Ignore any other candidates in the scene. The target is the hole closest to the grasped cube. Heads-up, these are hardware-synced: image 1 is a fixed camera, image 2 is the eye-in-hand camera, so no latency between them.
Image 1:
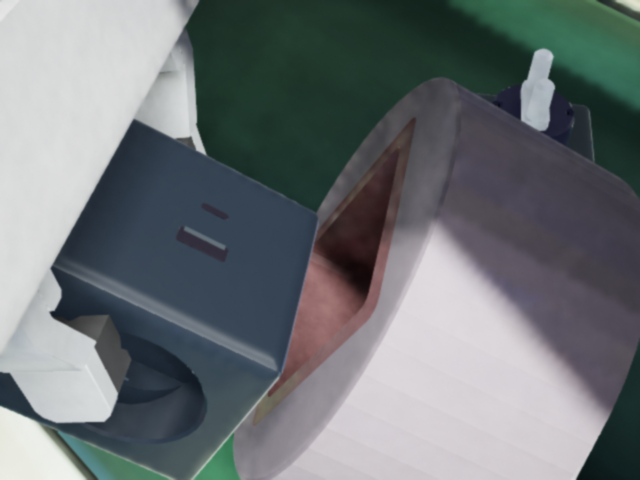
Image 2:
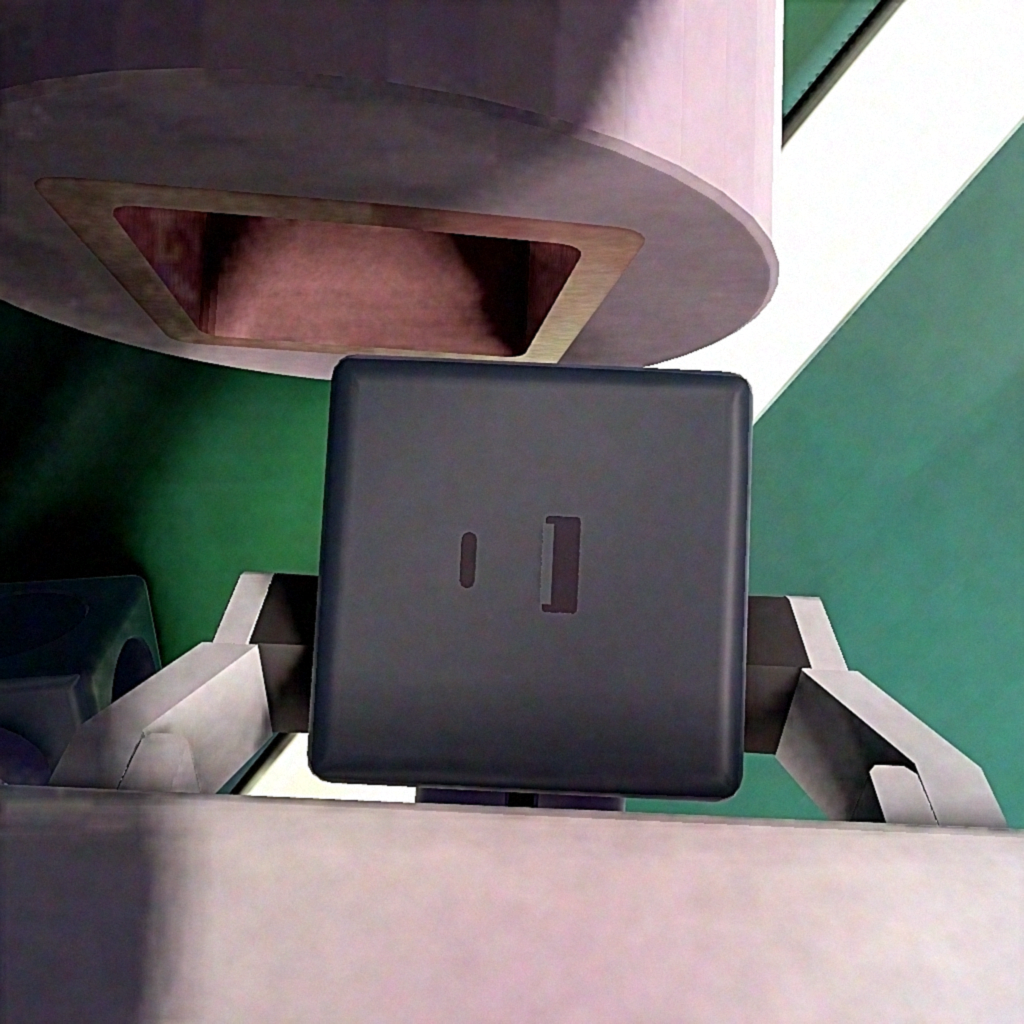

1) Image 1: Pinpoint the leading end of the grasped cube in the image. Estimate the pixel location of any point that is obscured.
[259, 350]
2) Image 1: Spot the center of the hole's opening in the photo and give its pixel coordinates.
[333, 272]
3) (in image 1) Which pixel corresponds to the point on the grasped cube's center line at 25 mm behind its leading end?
[172, 309]
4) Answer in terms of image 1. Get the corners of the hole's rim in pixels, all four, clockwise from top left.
[402, 141], [366, 303], [265, 401], [309, 249]
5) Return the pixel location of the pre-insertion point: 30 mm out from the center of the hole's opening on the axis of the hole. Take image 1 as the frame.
[237, 223]
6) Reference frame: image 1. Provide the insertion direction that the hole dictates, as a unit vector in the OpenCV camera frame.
[0.87, 0.44, 0.22]
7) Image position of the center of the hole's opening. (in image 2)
[360, 297]
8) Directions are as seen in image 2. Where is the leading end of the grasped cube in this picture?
[538, 396]
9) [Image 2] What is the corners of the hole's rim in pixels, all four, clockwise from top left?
[102, 201], [587, 244], [522, 358], [202, 335]
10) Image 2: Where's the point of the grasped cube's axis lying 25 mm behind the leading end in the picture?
[531, 550]
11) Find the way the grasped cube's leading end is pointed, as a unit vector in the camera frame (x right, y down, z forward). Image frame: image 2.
[0.05, -1.00, 0.08]
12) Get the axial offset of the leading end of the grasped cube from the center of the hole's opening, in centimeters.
1.2
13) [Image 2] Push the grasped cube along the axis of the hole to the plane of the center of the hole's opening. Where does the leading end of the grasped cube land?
[541, 326]
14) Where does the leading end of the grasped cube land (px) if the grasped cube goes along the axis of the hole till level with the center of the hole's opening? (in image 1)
[298, 369]
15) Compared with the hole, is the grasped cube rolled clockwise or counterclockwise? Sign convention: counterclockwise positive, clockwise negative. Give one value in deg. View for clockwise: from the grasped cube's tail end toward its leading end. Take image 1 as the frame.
+8
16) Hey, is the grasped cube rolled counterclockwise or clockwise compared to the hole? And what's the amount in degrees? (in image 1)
8° counterclockwise
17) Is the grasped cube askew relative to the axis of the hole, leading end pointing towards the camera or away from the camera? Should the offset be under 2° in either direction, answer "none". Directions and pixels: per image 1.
none
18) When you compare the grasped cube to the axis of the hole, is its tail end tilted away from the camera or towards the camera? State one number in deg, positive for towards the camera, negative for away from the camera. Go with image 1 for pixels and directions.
-1
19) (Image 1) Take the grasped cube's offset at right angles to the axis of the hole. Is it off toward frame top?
No
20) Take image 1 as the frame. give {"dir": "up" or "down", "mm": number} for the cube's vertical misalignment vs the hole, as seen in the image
{"dir": "down", "mm": 28}
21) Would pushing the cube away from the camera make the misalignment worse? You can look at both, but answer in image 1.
No
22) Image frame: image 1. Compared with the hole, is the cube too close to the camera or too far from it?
Too close
